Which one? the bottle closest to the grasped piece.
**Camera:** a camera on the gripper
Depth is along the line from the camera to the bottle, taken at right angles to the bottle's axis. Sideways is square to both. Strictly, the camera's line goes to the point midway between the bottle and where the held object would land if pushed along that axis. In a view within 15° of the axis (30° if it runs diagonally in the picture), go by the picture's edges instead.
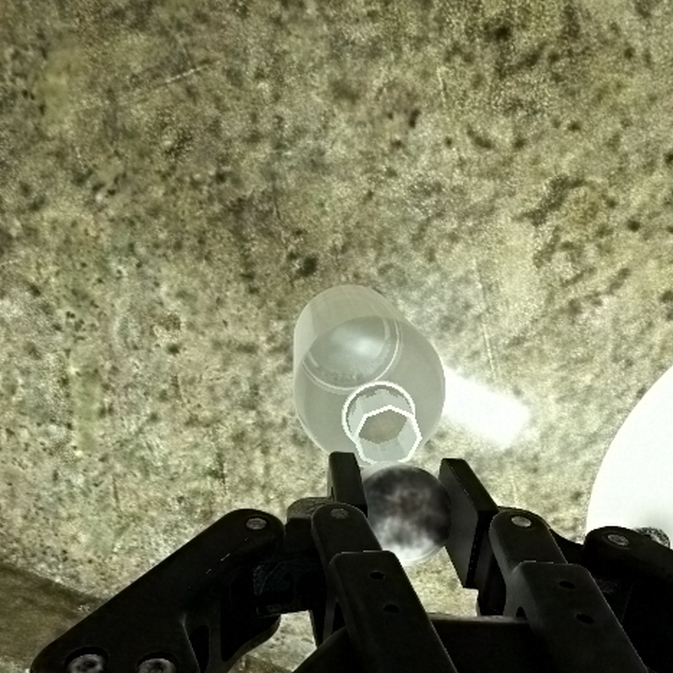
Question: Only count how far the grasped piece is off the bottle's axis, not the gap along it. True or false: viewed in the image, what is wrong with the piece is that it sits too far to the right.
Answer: False
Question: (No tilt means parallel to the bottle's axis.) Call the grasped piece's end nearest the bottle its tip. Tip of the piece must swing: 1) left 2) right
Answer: 2
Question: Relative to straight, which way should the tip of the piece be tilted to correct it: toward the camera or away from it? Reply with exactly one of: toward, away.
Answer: toward
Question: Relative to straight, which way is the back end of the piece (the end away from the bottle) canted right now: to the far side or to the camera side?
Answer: Camera side
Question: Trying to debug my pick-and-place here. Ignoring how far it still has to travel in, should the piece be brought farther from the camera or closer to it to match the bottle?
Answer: Closer
